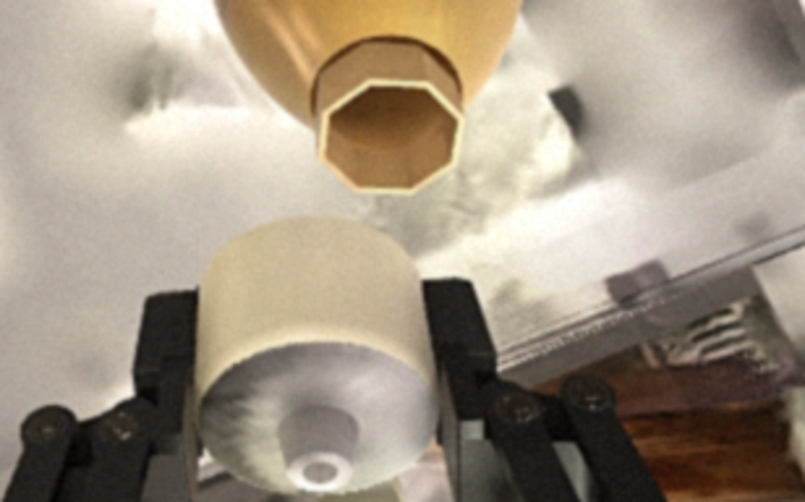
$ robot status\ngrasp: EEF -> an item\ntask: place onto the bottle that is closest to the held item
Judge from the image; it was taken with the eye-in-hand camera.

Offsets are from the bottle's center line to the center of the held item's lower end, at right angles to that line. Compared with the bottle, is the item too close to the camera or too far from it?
Too close
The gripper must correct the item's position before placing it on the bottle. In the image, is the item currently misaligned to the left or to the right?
To the left
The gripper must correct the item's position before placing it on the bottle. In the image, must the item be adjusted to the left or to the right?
To the right
